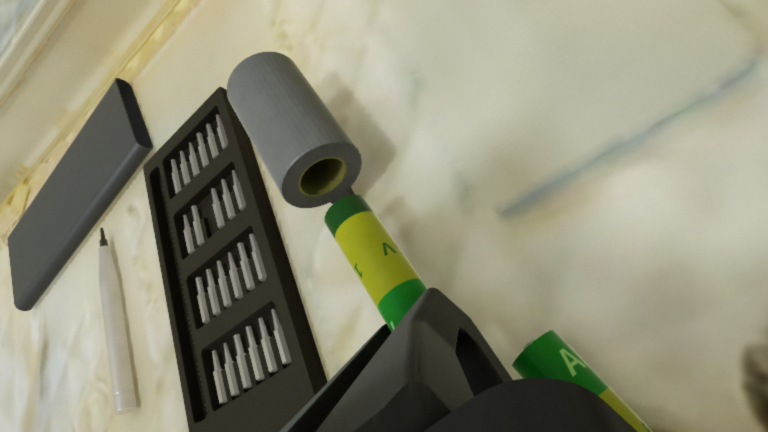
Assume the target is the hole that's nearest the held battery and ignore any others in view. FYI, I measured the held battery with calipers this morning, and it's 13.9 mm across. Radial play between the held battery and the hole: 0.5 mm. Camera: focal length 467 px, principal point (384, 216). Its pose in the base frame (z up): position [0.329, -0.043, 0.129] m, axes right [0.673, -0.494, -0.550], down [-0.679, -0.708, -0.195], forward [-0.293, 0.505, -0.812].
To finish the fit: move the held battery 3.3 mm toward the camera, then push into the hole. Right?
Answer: Yes. It's already straight, so go ahead.
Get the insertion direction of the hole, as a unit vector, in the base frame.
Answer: [0.00, 1.00, 0.00]
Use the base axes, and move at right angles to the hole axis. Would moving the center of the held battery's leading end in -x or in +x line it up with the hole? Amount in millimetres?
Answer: +x, 1.3 mm
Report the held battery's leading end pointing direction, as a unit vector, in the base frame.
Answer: [-0.01, 1.00, -0.01]
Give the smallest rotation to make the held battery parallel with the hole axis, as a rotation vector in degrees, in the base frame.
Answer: [1, 0, -1]
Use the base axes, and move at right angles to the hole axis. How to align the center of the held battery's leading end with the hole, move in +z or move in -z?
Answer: +z
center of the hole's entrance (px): (323, 177)
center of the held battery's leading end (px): (345, 210)
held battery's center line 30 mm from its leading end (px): (396, 289)
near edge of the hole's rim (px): (314, 163)
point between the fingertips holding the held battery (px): (424, 323)
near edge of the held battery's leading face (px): (337, 199)
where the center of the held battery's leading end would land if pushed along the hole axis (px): (326, 182)
